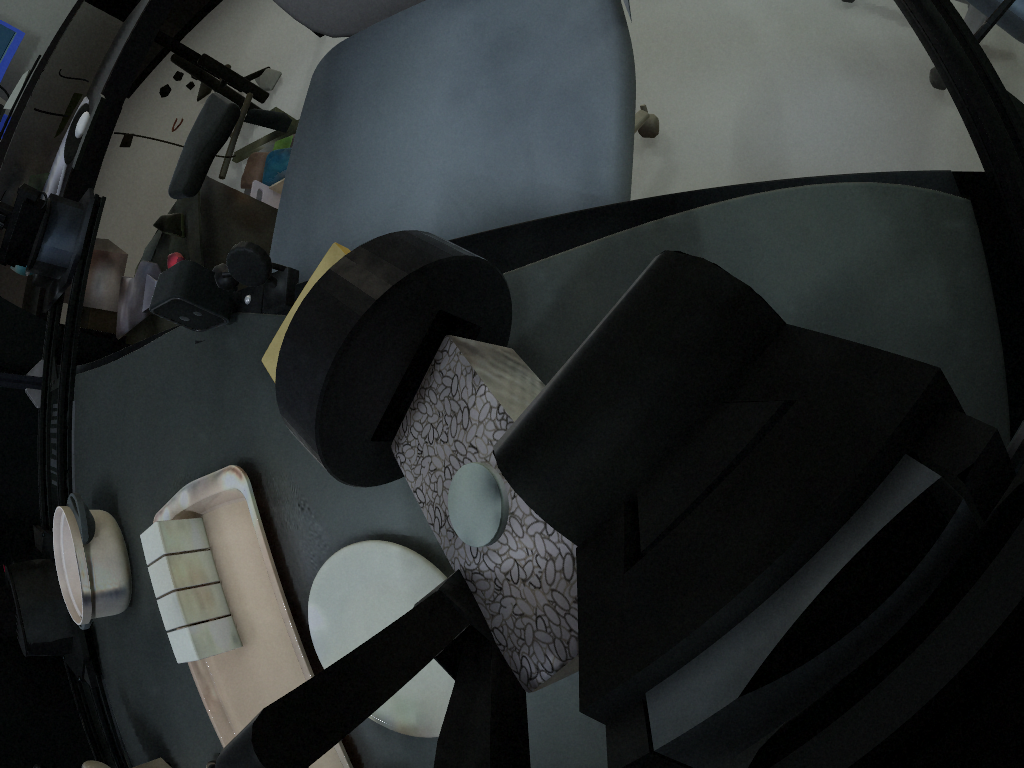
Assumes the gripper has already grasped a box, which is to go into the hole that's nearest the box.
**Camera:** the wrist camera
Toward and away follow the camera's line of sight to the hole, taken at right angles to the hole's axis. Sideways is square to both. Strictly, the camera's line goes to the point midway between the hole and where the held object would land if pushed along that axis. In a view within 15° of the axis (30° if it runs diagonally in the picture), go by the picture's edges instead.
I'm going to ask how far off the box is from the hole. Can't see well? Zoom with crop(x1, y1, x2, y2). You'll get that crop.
crop(290, 160, 740, 610)
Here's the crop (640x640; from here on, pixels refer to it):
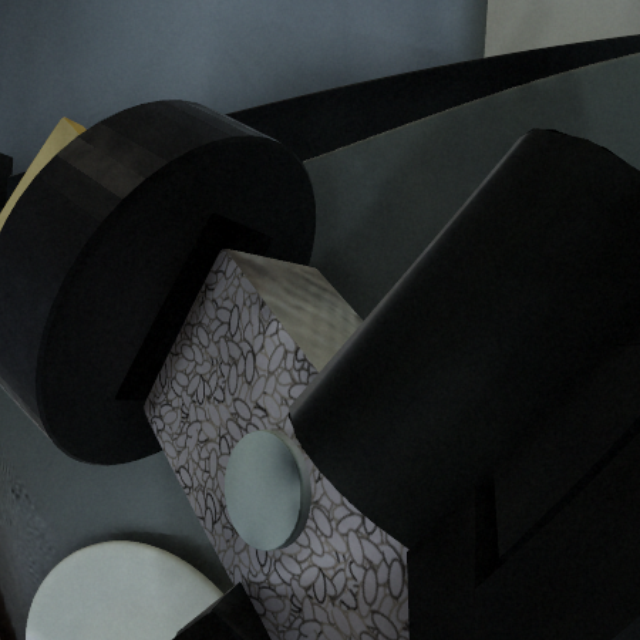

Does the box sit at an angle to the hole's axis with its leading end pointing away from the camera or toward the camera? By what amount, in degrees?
away, 15 degrees

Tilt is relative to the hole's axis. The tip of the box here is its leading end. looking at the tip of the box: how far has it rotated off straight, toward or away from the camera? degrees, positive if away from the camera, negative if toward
+15°

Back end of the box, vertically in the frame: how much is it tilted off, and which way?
15°, down

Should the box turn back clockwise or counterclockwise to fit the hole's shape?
clockwise

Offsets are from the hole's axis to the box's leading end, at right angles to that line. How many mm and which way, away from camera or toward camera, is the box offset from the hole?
2.8 mm away from the camera.

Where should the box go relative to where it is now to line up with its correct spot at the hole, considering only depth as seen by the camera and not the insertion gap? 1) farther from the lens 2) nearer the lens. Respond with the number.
2

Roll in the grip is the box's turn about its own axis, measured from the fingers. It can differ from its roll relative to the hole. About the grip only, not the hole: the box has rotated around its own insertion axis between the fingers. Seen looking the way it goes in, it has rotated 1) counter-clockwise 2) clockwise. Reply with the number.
1

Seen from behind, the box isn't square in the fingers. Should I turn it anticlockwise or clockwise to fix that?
clockwise
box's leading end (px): (225, 337)
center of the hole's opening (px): (196, 315)
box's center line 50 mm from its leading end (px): (369, 549)
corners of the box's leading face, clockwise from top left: (221, 244), (315, 265), (230, 411), (140, 408)
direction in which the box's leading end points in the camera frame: [-0.49, -0.60, 0.63]
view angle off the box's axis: 48 degrees
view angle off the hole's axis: 58 degrees
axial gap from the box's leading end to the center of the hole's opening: 6.4 mm
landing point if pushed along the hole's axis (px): (202, 320)
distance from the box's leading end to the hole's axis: 2.8 mm
